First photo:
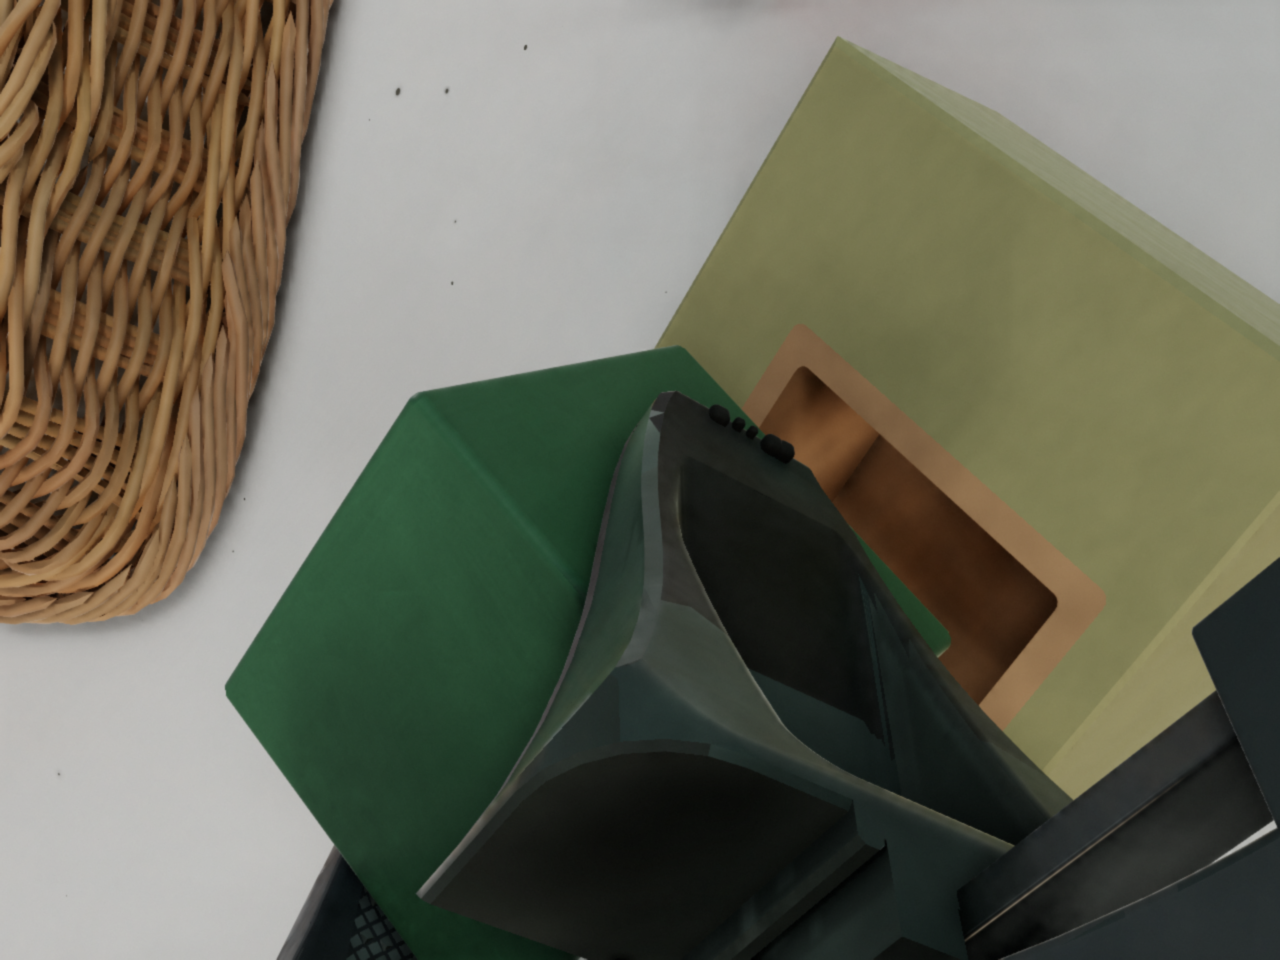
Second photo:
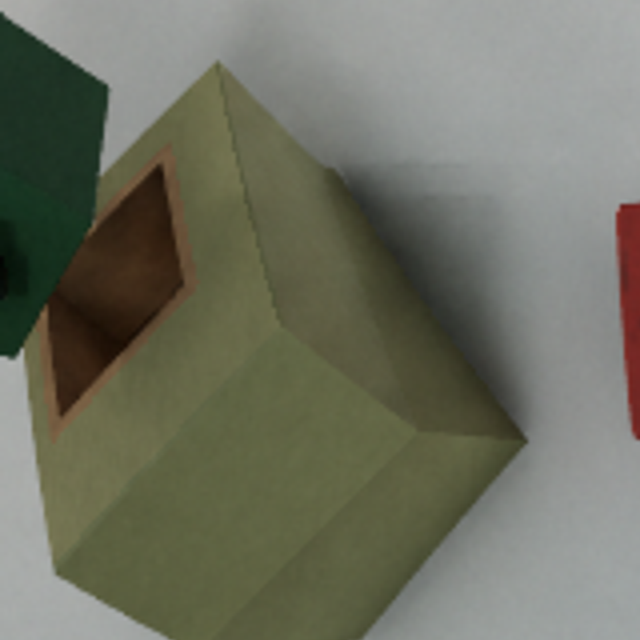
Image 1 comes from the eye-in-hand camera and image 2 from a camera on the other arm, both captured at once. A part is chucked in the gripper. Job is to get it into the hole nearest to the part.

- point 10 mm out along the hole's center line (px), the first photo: [774, 619]
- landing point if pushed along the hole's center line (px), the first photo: [795, 606]
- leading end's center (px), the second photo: [60, 222]
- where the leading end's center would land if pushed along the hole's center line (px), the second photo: [117, 272]

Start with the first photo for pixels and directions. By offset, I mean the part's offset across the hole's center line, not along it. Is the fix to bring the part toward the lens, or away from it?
Toward the lens, 3.8 mm.
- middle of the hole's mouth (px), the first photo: [818, 617]
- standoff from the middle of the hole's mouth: 20.5 mm

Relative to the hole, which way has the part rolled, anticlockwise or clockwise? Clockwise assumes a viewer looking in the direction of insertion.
clockwise

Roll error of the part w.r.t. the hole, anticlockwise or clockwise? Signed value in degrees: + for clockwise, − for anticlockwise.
10
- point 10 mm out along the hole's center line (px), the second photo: [81, 261]
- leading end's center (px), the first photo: [700, 609]
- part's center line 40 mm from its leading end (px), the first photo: [502, 708]

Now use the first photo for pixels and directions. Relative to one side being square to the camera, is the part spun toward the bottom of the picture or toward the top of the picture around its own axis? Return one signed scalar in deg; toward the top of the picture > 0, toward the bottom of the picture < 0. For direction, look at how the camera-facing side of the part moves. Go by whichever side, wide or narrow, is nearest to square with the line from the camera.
18

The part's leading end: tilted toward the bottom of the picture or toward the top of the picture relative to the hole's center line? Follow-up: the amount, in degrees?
up, 14 deg

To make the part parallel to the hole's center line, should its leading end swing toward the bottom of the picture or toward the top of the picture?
down
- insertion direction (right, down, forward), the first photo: [0.68, 0.04, 0.73]
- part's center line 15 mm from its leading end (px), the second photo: [10, 191]
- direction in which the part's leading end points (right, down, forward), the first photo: [0.56, -0.18, 0.81]
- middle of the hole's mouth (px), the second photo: [109, 285]

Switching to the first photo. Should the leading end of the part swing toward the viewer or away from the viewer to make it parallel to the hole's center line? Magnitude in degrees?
toward, 7 deg
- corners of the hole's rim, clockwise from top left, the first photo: [802, 360], [1061, 601], [835, 884], [629, 629]
